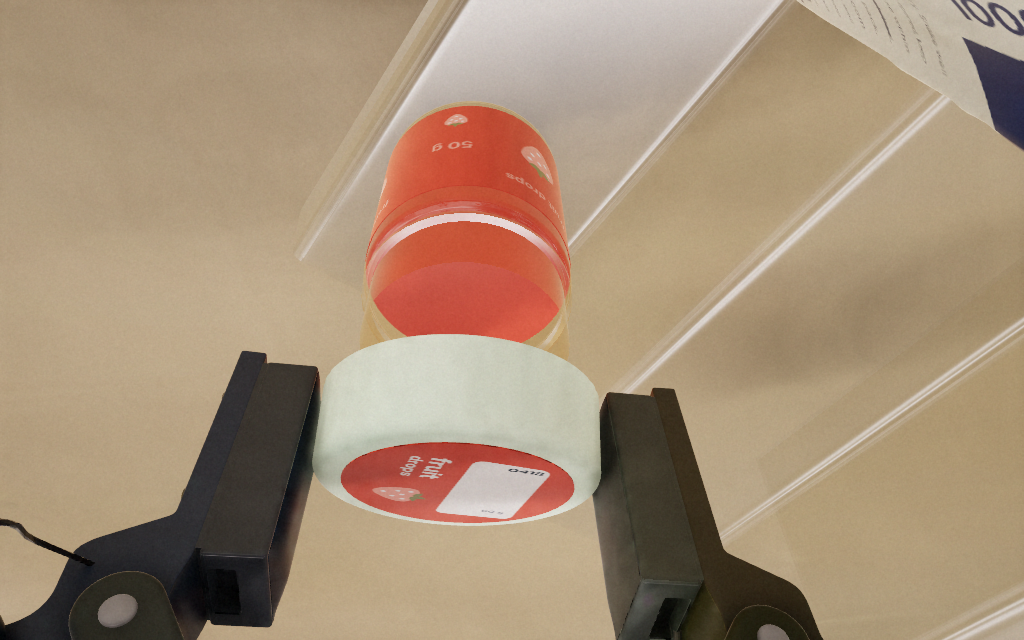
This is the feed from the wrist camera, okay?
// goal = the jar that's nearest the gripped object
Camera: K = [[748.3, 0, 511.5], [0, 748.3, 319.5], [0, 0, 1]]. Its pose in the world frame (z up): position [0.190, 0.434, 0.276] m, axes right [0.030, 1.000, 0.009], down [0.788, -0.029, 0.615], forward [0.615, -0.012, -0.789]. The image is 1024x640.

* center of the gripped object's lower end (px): (462, 402)
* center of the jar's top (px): (465, 349)
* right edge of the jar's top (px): (569, 356)
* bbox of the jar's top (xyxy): [359, 262, 568, 422]
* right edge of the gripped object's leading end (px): (596, 409)
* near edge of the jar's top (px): (470, 261)
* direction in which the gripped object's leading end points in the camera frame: [0.02, -0.85, 0.53]
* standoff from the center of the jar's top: 19.4 mm
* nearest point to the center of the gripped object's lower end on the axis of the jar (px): (461, 410)
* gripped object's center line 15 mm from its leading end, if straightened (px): (458, 458)
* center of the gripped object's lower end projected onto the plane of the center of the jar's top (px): (466, 341)
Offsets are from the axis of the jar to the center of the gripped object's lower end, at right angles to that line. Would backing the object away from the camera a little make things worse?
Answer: No
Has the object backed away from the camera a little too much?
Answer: No
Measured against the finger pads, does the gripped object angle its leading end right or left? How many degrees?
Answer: left, 0.5°
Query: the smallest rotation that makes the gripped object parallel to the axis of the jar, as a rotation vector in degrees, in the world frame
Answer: [-2, -20, 0]
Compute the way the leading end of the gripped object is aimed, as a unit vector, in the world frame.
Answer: [-0.34, 0.04, -0.94]
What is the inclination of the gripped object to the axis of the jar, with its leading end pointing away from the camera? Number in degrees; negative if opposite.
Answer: -20.3
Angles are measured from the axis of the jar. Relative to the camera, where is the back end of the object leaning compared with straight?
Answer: Away from the camera
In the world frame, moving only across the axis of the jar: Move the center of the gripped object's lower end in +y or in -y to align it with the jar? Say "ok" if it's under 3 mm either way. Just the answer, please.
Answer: ok
